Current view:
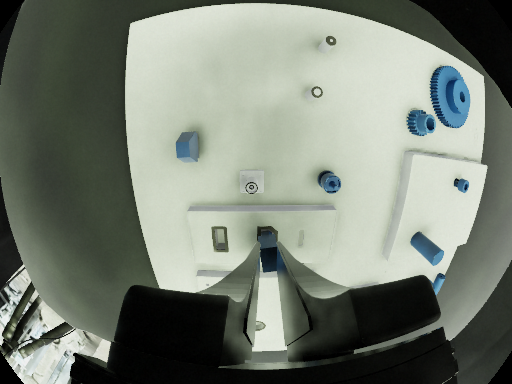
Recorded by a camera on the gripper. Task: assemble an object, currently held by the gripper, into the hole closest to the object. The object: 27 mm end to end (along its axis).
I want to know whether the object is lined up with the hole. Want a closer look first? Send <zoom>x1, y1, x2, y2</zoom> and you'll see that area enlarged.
<zoom>210, 200, 310, 300</zoom>
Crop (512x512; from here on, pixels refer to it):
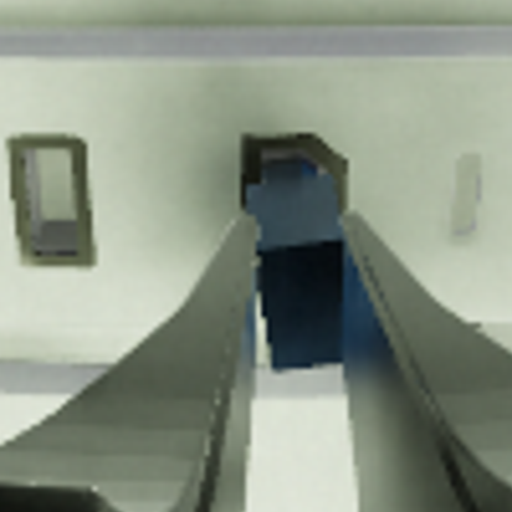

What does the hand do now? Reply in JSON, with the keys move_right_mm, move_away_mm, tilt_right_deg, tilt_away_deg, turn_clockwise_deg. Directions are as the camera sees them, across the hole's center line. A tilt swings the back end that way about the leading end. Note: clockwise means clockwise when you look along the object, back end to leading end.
{"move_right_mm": -0.3, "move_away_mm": 0.2, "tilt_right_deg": 1, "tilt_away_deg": 0, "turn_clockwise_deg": 0}
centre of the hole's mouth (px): (293, 202)
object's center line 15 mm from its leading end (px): (300, 258)
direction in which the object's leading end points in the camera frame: [0.00, -0.32, 0.95]
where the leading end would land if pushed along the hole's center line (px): (295, 201)
